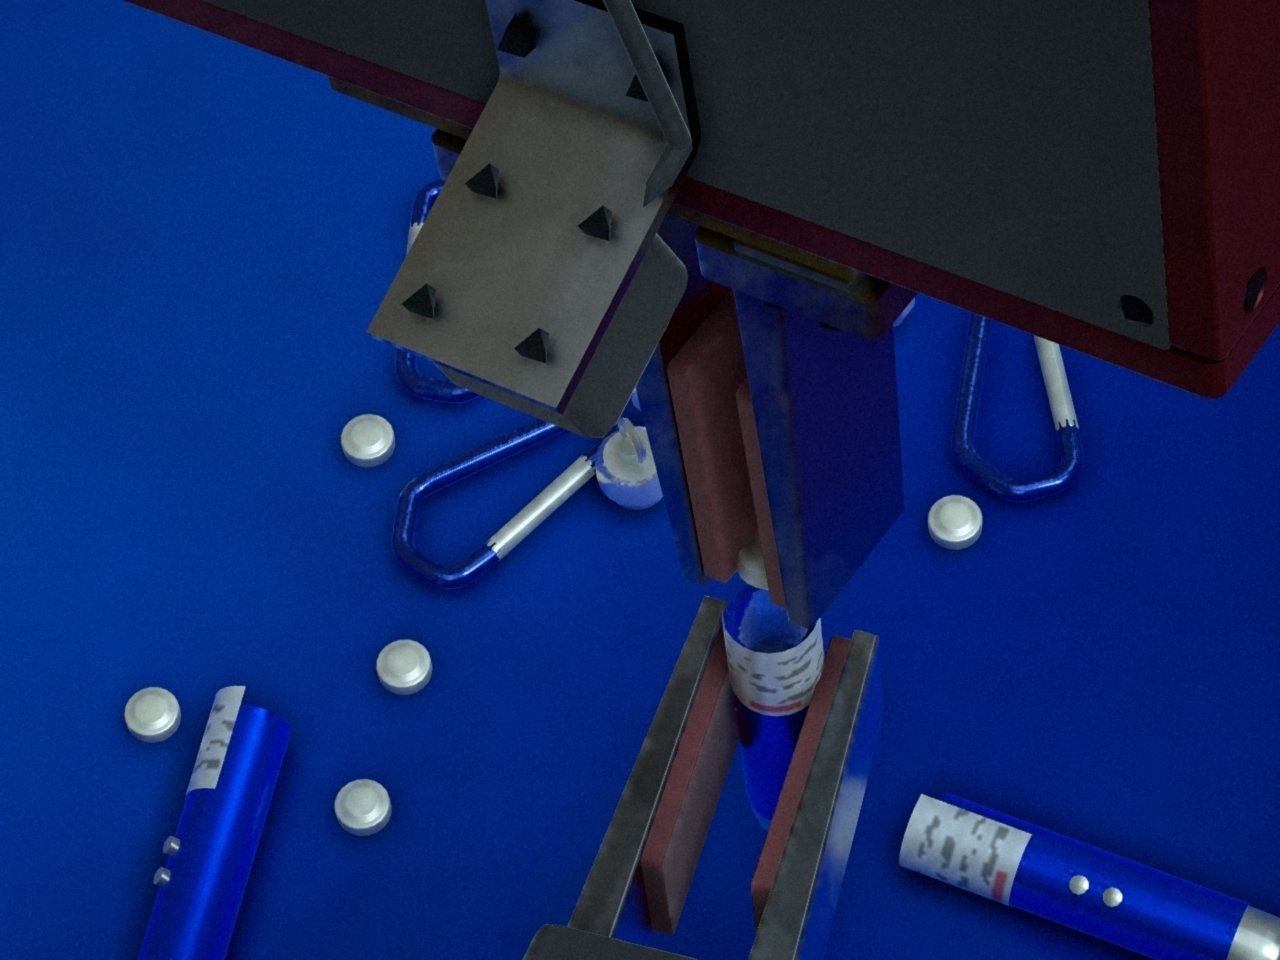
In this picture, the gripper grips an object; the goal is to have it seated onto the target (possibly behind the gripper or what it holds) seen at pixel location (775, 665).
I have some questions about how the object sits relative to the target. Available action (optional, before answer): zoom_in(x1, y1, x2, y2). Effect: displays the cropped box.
zoom_in(600, 520, 870, 790)
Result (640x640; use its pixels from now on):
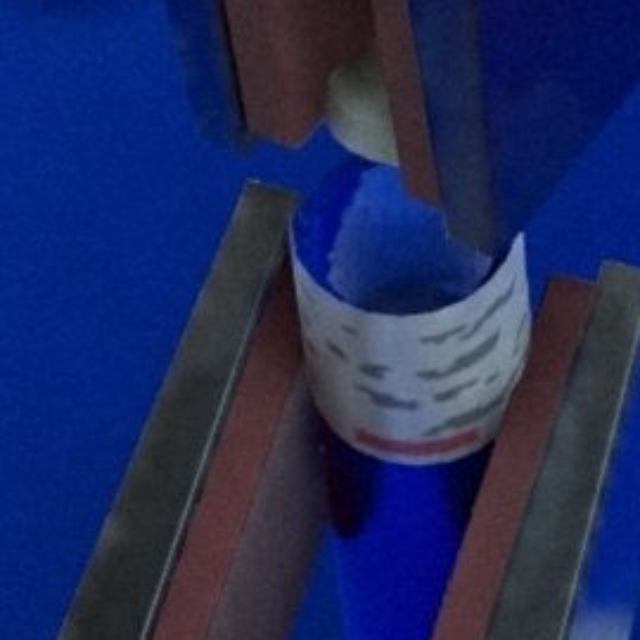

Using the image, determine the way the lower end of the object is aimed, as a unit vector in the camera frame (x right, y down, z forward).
[-0.02, 0.81, 0.58]

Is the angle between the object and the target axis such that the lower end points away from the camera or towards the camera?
Towards

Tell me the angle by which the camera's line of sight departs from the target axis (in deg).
27

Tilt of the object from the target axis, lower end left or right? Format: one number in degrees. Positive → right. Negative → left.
-6

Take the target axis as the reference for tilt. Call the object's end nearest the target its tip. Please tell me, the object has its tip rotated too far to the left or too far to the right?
Too far to the left.

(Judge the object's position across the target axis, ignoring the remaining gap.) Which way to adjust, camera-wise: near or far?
Far.

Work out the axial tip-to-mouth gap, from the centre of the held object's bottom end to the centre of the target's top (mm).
32

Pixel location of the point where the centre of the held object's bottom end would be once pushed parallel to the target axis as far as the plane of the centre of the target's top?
(425, 376)

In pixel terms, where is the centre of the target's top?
(416, 344)

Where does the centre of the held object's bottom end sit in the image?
(404, 121)
